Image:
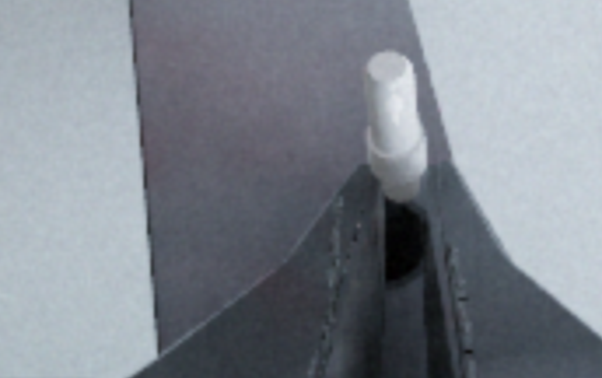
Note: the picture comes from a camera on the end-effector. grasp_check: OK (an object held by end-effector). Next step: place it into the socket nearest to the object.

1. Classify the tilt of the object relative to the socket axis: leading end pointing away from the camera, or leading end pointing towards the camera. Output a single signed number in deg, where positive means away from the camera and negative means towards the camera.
0
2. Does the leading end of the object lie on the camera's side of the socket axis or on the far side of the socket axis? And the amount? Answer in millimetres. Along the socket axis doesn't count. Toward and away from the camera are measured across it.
Camera's side, 3 mm
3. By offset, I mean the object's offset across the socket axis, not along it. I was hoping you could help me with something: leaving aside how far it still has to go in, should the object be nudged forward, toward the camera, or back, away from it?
back
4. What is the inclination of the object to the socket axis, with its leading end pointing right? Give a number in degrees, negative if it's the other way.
0
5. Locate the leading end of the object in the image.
(401, 185)
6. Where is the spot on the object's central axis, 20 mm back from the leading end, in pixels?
(388, 78)
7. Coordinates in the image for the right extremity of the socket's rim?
(428, 234)
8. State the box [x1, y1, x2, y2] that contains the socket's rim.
[336, 201, 427, 283]
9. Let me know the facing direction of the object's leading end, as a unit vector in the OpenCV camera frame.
[0.05, 0.65, 0.76]
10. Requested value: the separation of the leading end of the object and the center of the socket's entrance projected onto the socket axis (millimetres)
16 mm
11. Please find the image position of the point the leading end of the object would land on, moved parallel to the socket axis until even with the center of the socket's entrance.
(409, 256)
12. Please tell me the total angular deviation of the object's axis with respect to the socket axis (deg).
0 degrees
